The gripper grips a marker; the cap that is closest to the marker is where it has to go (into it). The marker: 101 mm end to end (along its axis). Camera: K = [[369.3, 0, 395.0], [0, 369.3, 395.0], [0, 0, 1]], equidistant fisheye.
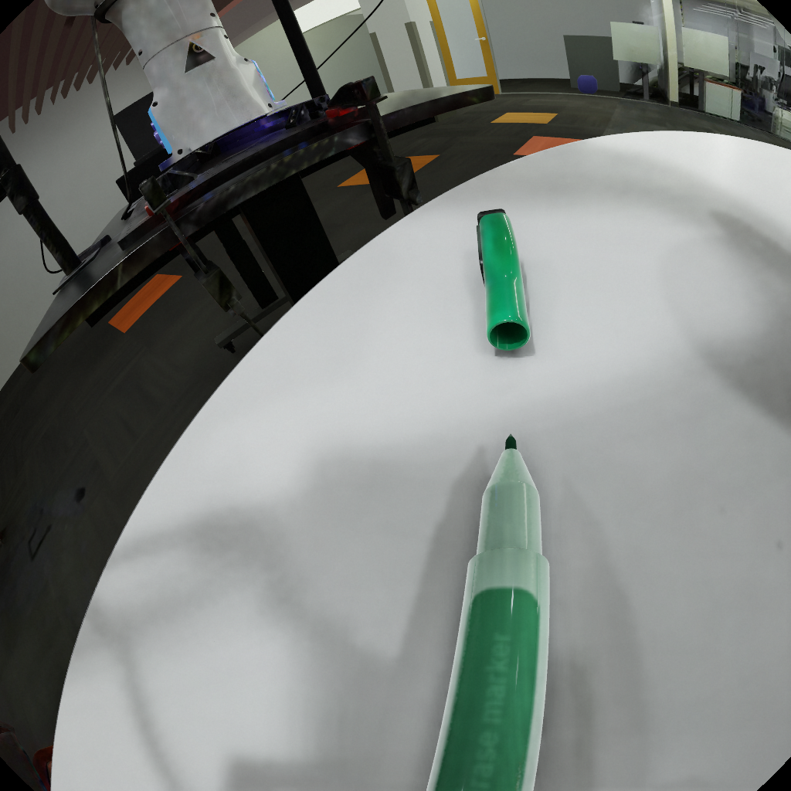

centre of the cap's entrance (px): [508, 336]
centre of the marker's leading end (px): [510, 433]
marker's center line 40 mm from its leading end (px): [498, 683]
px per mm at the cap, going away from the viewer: 3.0
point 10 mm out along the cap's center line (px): [511, 369]
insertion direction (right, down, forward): [0.13, -0.82, 0.56]
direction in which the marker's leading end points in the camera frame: [0.22, -0.60, 0.77]
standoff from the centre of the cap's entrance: 29.7 mm
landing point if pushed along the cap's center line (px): [501, 314]
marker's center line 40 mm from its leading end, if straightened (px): [502, 684]
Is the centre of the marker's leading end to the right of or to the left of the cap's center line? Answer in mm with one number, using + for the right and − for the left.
-1.0
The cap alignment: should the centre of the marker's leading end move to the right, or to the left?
right
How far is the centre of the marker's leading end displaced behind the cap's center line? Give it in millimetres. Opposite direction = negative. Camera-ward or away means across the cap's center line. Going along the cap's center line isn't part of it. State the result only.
-7.1
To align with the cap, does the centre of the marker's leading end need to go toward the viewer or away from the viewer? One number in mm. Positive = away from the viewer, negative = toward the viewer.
7.1
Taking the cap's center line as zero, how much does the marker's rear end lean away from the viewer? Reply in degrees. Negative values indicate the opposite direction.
-18
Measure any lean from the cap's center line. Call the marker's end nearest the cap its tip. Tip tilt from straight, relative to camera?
18° away from the camera.
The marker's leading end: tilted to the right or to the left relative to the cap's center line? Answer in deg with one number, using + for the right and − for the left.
1
